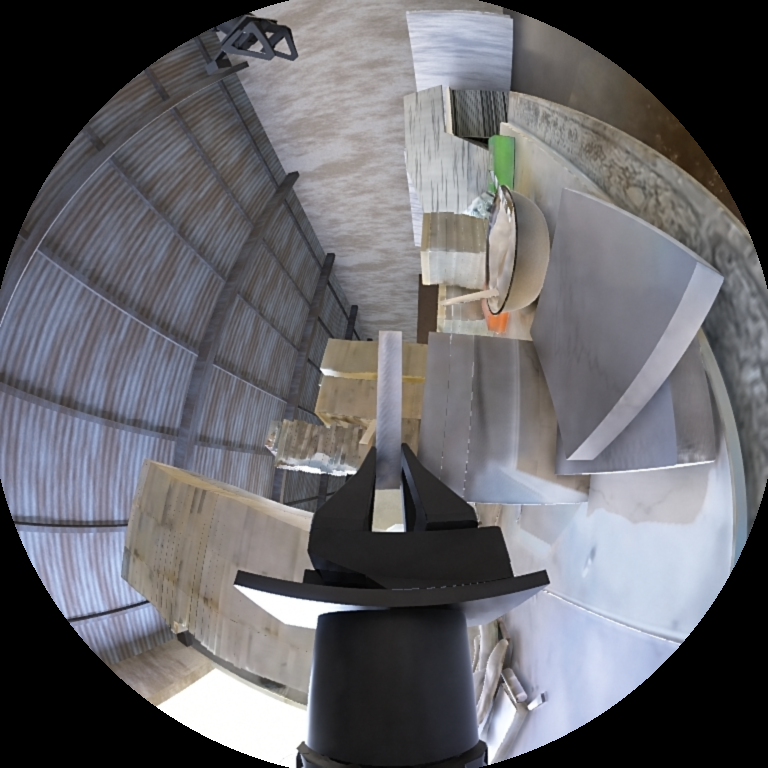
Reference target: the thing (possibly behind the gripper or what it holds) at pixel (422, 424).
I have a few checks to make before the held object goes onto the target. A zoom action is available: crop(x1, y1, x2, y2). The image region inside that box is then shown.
crop(240, 280, 570, 610)
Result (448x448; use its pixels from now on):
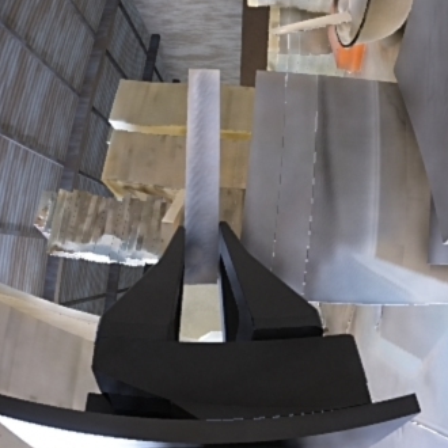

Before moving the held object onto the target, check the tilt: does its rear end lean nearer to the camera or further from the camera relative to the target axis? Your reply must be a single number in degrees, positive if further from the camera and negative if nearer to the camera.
-11

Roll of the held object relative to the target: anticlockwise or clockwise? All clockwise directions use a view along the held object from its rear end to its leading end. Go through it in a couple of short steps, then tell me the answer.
Across its leading end, its midline runs from (210, 272) to (212, 100)
Matched to the target, that would run from (210, 272) to (212, 102)
So it's rolled about 3° clockwise
=> clockwise

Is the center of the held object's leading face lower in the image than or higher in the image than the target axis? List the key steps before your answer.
Leading end at (211, 184), target at (248, 195)
Gap along the axis ≈ 21.4 mm
Pushed straight on, it lands at (248, 187)
Its miss has a component of 8.2 px toward the top of the picture
Scale that way ≈ 1.76 px/mm
Offset = 8.2 / 1.76 = 4.7 mm
=> higher
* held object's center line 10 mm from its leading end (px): (194, 183)
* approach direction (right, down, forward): [0.98, 0.08, -0.18]
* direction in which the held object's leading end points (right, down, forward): [1.00, 0.03, 0.02]
